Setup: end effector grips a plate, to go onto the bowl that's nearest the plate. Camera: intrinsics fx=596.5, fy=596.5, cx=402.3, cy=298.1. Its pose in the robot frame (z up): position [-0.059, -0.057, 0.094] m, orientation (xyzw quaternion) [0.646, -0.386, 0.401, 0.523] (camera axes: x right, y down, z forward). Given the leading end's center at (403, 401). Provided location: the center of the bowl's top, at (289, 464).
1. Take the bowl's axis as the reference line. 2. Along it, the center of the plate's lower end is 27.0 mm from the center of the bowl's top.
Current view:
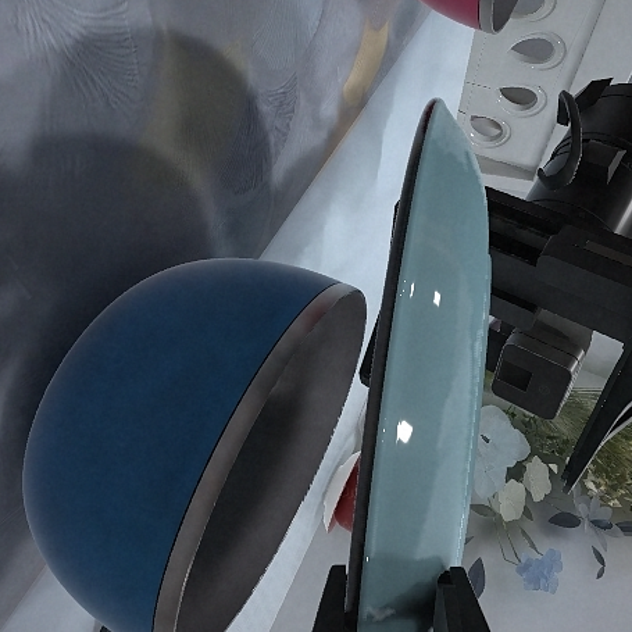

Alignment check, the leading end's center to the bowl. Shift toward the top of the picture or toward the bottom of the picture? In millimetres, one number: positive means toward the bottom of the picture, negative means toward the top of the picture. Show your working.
Leading end at (403, 401), bowl at (289, 464)
Gap along the axis ≈ 27.0 mm
Pushed straight on, it lands at (325, 368)
Its miss has a component of 102.0 px toward the top of the picture
Scale that way ≈ 3.21 px/mm
Offset = 102.0 / 3.21 = 31.8 mm
Answer: 31.8
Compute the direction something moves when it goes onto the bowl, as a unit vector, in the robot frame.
[0.00, 0.00, -1.00]
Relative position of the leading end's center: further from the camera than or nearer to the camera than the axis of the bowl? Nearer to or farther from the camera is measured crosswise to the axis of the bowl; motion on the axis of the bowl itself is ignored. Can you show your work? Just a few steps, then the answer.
Leading end at (403, 401), bowl at (289, 464)
Gap along the axis ≈ 27.0 mm
Pushed straight on, it lands at (325, 368)
Its miss has a component of 7.5 px nearer to the camera
Scale that way ≈ 0.63 px/mm
Offset = 7.5 / 0.63 = 11.9 mm
Answer: nearer
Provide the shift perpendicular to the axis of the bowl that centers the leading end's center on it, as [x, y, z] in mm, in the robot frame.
[-33.0, -7.8, 0.0]
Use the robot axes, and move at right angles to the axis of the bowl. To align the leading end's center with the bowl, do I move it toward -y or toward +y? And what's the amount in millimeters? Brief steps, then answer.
Move toward the bottom of the picture ≈ 31.8 mm, along [-0.99, 0.13, 0.00]
Move further from the camera ≈ 12.0 mm, along [-0.13, -0.99, 0.00]
y: 31.8 × 0.13 + 12.0 × -0.99 = -7.7 mm
Answer: 7.7 mm -y
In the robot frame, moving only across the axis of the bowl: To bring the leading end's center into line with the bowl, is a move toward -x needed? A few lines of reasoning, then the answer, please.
Move toward the bottom of the picture ≈ 31.8 mm, along [-0.99, 0.13, 0.00]
Move further from the camera ≈ 12.0 mm, along [-0.13, -0.99, 0.00]
x: 31.8 × -0.99 + 12.0 × -0.13 = -33.0 mm
Answer: yes
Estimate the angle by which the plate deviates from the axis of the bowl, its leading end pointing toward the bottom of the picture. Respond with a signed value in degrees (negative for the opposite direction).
15
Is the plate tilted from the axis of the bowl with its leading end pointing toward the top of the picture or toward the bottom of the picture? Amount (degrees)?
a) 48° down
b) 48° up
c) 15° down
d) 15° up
c
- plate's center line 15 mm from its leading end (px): (451, 407)
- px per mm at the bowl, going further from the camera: 0.7
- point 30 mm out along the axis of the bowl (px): (374, 502)
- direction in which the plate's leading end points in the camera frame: [-0.99, -0.11, 0.09]
